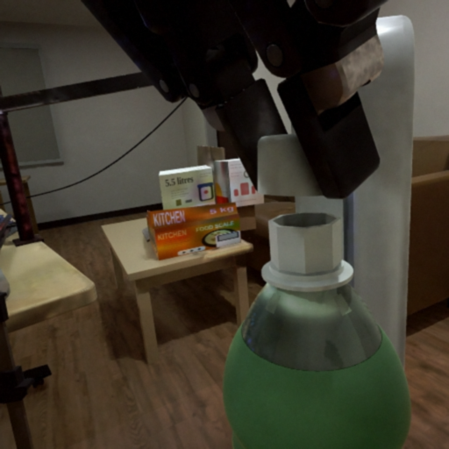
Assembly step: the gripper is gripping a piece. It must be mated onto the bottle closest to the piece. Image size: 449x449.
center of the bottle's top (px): (303, 219)
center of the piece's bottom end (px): (300, 191)
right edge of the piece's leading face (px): (345, 191)
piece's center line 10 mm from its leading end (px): (300, 163)
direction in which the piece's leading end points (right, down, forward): [0.02, 0.98, 0.19]
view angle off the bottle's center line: 76°
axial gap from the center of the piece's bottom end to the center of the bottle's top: 9 mm
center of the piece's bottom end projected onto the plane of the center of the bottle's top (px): (301, 216)
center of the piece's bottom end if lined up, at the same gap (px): (302, 193)

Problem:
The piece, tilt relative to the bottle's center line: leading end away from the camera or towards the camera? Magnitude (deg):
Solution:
4° towards

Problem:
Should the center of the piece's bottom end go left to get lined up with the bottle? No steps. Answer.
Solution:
no

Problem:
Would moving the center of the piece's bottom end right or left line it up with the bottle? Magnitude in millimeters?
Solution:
1 mm right

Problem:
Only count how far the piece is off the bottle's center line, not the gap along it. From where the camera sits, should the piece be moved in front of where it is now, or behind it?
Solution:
in front

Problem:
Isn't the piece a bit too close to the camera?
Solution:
No

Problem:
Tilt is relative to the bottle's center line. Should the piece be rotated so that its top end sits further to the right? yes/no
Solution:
no

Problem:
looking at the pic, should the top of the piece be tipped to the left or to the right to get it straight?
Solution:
left
